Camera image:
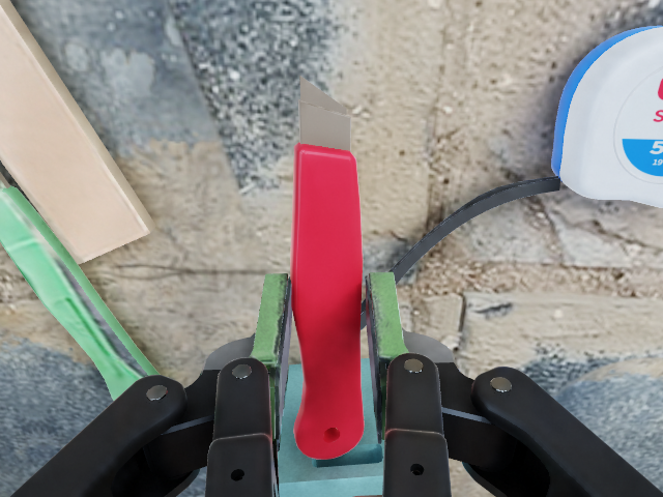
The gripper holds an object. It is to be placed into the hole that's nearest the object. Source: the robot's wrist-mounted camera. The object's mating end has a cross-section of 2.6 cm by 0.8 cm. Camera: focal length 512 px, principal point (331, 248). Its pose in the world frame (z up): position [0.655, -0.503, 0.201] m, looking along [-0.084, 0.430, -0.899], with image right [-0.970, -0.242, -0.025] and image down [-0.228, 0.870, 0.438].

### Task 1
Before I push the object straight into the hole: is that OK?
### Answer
Not yet. Tilt the object's rear end 5.0 degrees left and 3.9 degrees away from the camera, pivoting on its leading end. Turn it 13.1 degrees clockwise, as seen from its rear end. Move the object 7 mm right. Then guide it straight in.
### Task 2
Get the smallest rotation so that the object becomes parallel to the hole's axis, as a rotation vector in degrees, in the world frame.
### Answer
[3, 1, 5]
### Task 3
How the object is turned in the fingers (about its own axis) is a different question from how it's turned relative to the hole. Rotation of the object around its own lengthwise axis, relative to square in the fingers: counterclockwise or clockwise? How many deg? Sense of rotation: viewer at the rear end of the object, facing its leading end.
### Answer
counterclockwise, 12.8 degrees
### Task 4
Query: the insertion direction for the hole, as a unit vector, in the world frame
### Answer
[-0.35, 0.94, 0.00]
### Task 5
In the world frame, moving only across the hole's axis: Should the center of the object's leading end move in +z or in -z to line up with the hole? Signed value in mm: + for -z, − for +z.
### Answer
1
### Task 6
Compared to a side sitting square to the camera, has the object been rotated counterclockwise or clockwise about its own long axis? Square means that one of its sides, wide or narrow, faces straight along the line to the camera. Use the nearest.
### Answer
counterclockwise
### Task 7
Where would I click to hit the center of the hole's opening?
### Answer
(347, 455)
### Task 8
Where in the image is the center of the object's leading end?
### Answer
(329, 452)
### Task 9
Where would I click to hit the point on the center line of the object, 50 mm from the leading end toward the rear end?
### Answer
(326, 351)
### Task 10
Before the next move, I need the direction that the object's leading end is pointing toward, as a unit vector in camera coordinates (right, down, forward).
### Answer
[0.02, 0.87, 0.49]
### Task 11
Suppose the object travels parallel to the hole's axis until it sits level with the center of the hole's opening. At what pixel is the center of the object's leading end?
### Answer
(330, 458)
